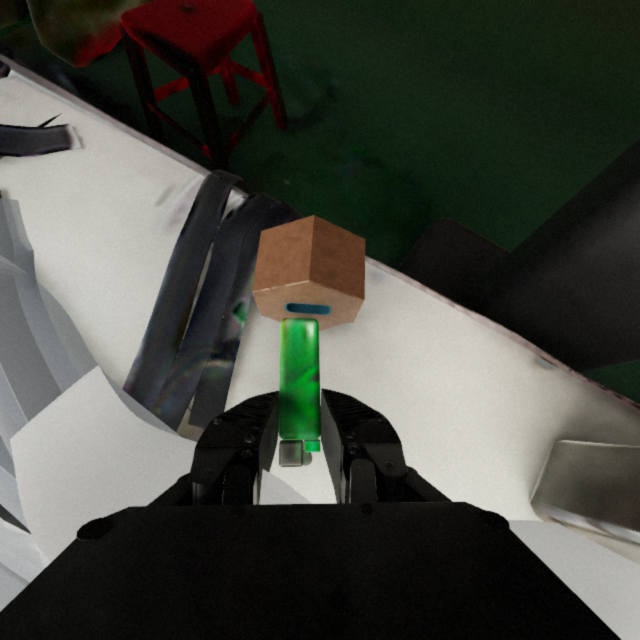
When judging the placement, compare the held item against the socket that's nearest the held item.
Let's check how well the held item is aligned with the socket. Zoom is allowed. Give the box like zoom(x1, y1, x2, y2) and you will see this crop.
zoom(180, 270, 380, 470)
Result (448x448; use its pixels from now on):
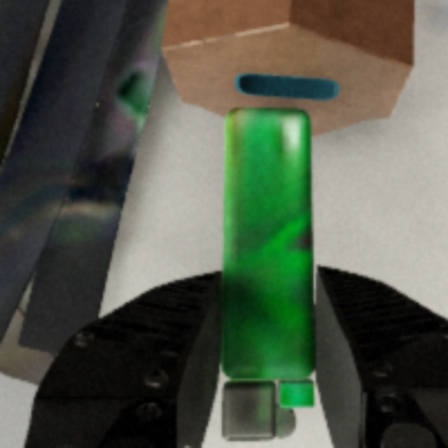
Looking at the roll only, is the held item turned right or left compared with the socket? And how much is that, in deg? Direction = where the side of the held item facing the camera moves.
3° right
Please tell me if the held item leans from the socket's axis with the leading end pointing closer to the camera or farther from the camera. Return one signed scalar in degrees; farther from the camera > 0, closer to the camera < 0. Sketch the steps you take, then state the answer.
If it were straight, the held item would be seen about 70° from end-on
It's seen about 74° from end-on
Its rear end leans 74 - 70 = 4° farther from the camera, so its leading end points closer to the camera
=> -4
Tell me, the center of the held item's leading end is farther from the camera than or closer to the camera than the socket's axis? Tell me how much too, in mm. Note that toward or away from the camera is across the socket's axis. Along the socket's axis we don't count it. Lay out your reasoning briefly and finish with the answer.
Leading end at [268, 110], socket at [287, 87]
Gap along the axis ≈ 6.0 mm
Pushed straight in, it lands at [269, 89]
Its miss has a component of 3.8 px farther from the camera
Scale that way ≈ 1.39 px/mm
Offset = 3.8 / 1.39 = 2.7 mm
=> 2.7 mm farther
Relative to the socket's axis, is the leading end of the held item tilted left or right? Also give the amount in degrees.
4° left
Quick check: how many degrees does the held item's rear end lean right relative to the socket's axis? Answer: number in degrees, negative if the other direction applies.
4
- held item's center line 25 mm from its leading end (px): [266, 202]
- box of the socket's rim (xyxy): [237, 73, 337, 100]
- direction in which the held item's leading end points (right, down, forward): [0.00, -0.96, 0.28]
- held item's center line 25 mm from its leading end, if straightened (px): [260, 200]
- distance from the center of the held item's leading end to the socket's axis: 5.3 mm
